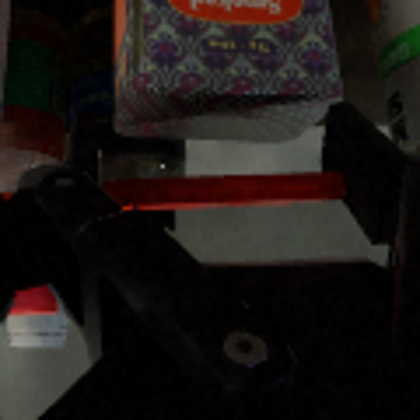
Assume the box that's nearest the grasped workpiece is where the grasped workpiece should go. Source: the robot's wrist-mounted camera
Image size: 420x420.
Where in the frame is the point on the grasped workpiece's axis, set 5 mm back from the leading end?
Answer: (211, 199)
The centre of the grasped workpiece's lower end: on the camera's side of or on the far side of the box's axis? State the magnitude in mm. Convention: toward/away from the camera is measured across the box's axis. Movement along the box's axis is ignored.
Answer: Unclear from this view: probably between 11.0 mm to the camera's side and 2.0 mm to the far side. I'd look again from closer, or from another side.
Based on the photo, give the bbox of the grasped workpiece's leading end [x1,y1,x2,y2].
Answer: [95, 170, 355, 190]
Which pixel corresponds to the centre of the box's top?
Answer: (220, 116)
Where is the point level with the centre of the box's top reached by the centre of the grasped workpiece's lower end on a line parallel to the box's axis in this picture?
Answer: (205, 108)
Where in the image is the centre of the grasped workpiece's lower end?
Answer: (210, 181)
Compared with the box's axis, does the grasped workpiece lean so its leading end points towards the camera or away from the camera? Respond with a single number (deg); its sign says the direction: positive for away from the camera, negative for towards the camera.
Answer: -11
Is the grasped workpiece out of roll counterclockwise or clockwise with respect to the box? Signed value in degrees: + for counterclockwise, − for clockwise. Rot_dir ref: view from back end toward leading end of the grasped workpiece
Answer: 0
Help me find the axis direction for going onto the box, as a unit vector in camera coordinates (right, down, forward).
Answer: [0.01, -0.93, 0.36]
